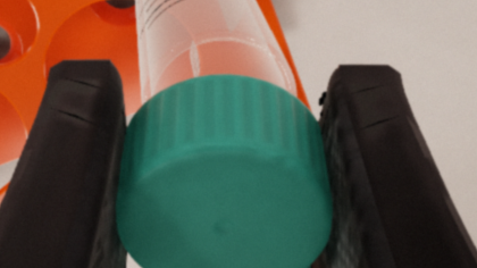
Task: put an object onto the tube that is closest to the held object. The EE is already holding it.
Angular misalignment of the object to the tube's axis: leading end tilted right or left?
Right
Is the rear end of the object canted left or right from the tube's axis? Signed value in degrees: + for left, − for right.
+8
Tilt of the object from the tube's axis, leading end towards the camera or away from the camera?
Towards
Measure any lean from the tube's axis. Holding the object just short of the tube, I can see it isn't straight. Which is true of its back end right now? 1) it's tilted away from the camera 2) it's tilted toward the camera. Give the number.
1
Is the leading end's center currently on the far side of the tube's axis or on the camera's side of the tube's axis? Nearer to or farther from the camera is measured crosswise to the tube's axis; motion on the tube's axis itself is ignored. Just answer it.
Far side
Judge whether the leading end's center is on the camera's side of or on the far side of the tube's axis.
Far side
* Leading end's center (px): [223, 154]
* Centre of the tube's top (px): [220, 103]
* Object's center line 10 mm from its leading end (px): [224, 223]
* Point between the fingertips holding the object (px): [222, 105]
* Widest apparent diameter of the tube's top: 157 px
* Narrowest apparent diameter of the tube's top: 139 px
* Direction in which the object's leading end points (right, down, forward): [0.01, -0.59, 0.81]
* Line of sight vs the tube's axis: 27°
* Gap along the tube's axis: 2 mm
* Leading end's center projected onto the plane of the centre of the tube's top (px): [220, 143]
